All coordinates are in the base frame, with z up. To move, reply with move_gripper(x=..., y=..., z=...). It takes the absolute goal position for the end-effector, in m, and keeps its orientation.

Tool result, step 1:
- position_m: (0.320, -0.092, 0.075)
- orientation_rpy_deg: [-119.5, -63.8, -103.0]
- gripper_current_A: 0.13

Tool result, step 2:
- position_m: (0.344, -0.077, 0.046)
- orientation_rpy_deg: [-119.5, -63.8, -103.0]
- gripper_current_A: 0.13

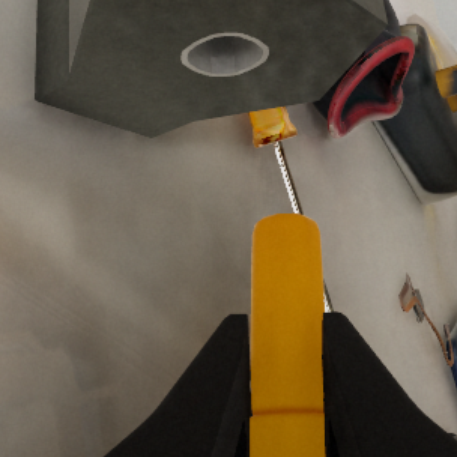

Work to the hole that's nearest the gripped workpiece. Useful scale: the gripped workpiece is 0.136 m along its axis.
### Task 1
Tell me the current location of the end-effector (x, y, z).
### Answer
(0.344, -0.077, 0.046)

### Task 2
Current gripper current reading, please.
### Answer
0.13 A

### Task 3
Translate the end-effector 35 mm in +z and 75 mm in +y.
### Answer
move_gripper(x=0.344, y=-0.002, z=0.081)
